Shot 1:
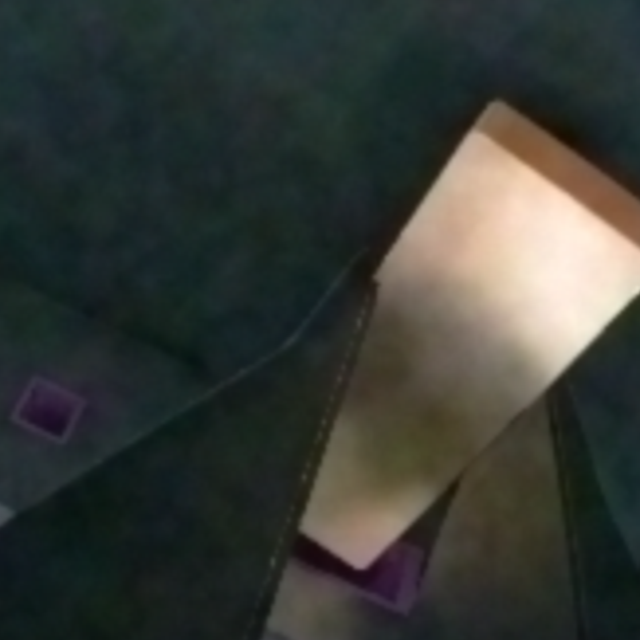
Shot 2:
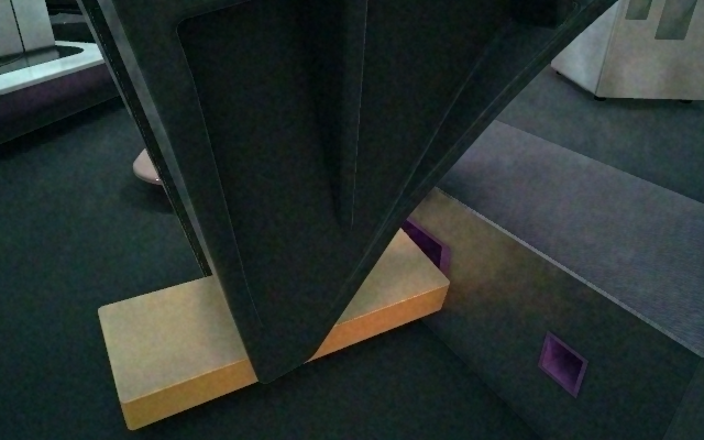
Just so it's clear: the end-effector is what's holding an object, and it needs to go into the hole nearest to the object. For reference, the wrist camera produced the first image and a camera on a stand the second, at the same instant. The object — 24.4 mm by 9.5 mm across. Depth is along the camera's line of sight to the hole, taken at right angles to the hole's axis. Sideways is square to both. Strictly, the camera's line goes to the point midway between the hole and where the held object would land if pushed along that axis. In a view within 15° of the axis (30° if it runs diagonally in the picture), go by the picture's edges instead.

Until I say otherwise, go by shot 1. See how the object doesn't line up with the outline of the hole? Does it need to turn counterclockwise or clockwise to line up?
counterclockwise
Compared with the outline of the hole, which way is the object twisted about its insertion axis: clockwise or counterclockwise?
It's twisted clockwise.
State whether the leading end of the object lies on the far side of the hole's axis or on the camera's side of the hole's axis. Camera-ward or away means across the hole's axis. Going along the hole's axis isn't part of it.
far side
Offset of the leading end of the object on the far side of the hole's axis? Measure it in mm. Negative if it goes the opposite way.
1
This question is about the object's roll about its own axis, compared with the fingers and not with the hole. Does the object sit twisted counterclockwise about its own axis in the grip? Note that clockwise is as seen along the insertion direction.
no
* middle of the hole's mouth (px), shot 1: [334, 544]
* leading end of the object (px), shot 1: [310, 510]
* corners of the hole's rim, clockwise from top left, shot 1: [272, 485], [408, 549], [396, 604], [253, 539]
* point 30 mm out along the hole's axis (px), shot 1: [424, 452]
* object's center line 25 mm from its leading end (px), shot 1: [377, 428]
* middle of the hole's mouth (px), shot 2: [409, 241]
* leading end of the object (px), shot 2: [419, 264]
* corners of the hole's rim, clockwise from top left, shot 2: [385, 203], [442, 246], [437, 283], [383, 237]
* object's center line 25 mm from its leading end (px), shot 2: [335, 292]
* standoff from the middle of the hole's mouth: 1 mm
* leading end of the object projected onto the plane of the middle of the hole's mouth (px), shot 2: [421, 263]
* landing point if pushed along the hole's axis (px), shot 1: [308, 512]
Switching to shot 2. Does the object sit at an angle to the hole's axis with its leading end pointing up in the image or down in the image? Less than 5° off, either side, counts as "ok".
ok
